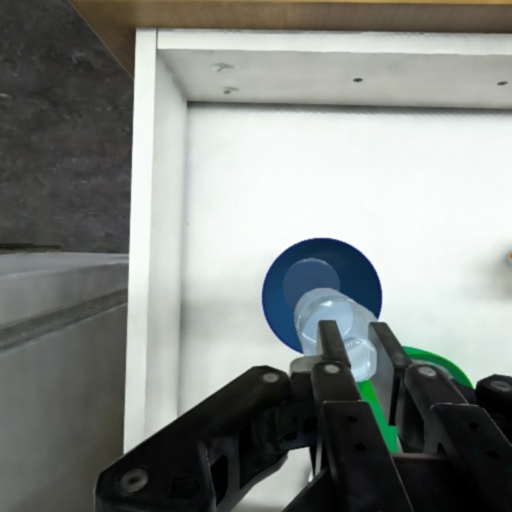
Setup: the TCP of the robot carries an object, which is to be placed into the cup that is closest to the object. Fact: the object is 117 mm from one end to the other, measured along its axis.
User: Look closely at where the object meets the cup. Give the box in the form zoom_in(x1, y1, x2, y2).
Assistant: zoom_in(180, 180, 440, 440)
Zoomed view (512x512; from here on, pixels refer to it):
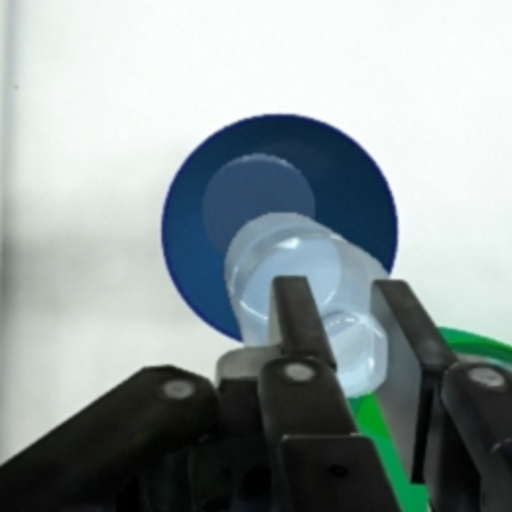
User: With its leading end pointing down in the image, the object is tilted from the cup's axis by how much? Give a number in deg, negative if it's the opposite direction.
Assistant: 1.0
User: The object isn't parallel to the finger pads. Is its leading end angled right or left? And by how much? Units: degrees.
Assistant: 1.0° right
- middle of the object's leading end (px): (282, 269)
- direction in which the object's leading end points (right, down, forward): [0.05, 0.00, 1.00]
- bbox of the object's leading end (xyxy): [224, 211, 340, 327]
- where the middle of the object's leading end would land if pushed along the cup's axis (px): (281, 267)
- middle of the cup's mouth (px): (279, 231)
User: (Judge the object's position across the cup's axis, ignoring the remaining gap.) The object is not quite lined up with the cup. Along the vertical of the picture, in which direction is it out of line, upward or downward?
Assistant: Downward
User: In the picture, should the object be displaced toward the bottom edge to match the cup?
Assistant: No
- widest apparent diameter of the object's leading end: 117 px
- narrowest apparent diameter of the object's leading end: 115 px
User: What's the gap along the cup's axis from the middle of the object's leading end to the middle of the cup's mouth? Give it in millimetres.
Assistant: Can't tell exactly when looking along the axis: probably 0 to 23 mm. A side view would settle it.
